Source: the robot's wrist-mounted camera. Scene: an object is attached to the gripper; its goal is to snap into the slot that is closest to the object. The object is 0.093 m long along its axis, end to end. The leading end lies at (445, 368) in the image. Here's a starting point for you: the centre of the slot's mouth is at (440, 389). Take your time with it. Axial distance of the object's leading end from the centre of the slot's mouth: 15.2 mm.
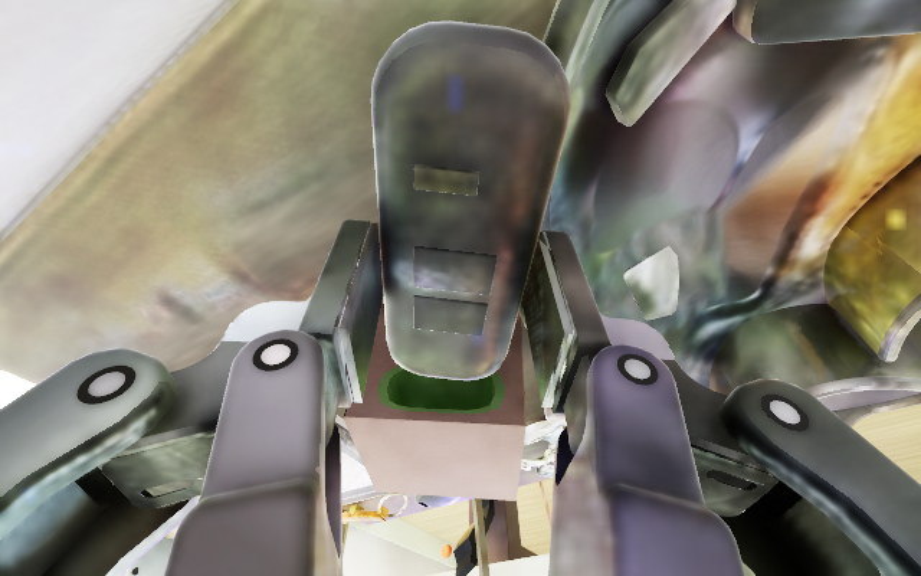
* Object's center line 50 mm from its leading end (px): (456, 242)
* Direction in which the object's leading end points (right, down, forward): [-0.08, 0.72, 0.69]
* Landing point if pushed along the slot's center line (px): (447, 394)
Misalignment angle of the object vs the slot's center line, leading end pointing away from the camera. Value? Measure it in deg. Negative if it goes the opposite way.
+2.3
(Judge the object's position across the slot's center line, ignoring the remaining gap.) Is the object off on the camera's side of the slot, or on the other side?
the camera's side
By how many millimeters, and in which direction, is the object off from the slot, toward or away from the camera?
3 mm toward the camera
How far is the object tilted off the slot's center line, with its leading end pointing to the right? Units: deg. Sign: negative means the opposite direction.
-6.7
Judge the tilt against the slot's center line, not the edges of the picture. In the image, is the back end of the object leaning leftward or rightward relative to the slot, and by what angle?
Rightward, 6.7°
